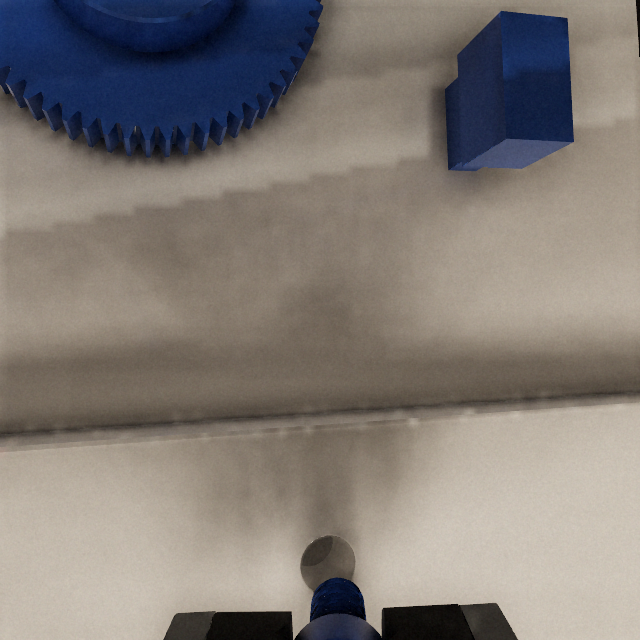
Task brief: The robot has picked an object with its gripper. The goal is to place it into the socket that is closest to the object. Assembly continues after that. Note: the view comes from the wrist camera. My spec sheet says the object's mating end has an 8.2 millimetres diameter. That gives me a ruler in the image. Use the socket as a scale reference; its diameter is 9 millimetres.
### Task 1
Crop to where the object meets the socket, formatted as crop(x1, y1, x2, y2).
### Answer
crop(280, 490, 430, 640)
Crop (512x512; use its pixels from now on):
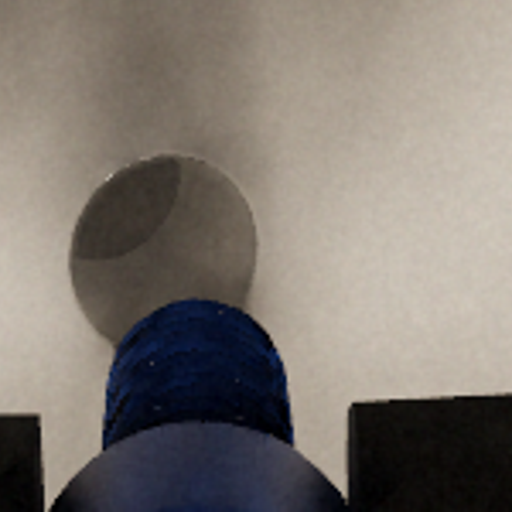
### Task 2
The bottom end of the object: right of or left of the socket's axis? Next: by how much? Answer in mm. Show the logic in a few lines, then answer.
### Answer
Leading end at (196, 386), socket at (165, 254)
Gap along the axis ≈ 3.3 mm
Pushed straight in, it lands at (178, 360)
Its miss has a component of 12.9 px right
Scale that way ≈ 20.54 px/mm
Offset = 12.9 / 20.54 = 0.6 mm
Answer: 0.6 mm right
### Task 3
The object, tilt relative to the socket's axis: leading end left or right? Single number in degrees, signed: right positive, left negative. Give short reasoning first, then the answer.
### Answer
Leading end at (196, 386)
10 mm back along its center line: (198, 477)
If it were straight, that would be at (261, 473)
The difference has a component of 60.6 px left
At about 23.34 px/mm, that's 60.6 / 23.34 = 2.6 mm
Its rear end leans asin(2.6 / 10) = 15° that way, so its leading end points right
Answer: +15
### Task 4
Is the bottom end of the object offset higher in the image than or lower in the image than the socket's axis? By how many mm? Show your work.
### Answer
Leading end at (196, 386), socket at (165, 254)
Gap along the axis ≈ 3.3 mm
Pushed straight in, it lands at (178, 360)
Its miss has a component of 106.7 px down in the image
Scale that way ≈ 21.61 px/mm
Offset = 106.7 / 21.61 = 4.9 mm
Answer: 4.9 mm lower
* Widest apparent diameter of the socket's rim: 198 px
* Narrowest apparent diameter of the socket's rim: 179 px
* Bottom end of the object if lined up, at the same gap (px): (183, 277)
